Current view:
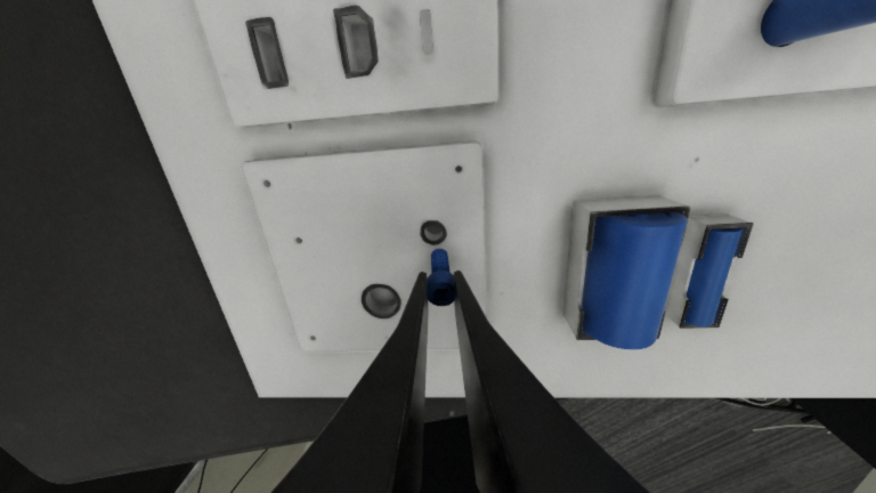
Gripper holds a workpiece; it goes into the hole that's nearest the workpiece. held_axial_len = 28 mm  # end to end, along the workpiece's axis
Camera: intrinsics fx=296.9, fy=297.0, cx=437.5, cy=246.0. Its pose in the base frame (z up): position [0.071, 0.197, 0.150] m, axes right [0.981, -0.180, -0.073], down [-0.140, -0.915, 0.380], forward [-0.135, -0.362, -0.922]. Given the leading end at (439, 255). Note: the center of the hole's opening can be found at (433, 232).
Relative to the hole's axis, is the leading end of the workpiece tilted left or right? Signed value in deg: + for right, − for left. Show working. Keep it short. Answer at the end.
Leading end at (439, 255)
20 mm back along its center line: (440, 280)
If it were straight, that would be at (436, 274)
The difference has a component of 5.5 px right
At about 2.38 px/mm, that's 5.5 / 2.38 = 2.3 mm
Its back end leans asin(2.3 / 20) = 7° that way, so its leading end points left
=> -7
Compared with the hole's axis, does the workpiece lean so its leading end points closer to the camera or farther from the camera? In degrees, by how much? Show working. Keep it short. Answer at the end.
If it were straight, the workpiece would be seen about 24° from end-on
It's seen about 33° from end-on
Its back end leans 33 - 24 = 9° farther from the camera, so its leading end points closer to the camera
=> Closer, 9°
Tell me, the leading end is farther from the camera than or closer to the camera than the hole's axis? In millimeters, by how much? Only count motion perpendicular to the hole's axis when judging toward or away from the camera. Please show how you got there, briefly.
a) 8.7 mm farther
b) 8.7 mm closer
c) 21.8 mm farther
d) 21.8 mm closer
Leading end at (439, 255), hole at (433, 232)
Gap along the axis ≈ 4.7 mm
Pushed straight in, it lands at (440, 251)
Its miss has a component of 16.5 px farther from the camera
Scale that way ≈ 1.9 px/mm
Offset = 16.5 / 1.9 = 8.7 mm
=> a
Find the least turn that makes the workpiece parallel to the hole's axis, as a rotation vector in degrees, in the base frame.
[-10, -3, 0]
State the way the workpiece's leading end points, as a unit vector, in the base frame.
[-0.06, 0.17, -0.98]
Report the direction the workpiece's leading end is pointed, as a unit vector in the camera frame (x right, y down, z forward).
[-0.01, -0.52, 0.85]
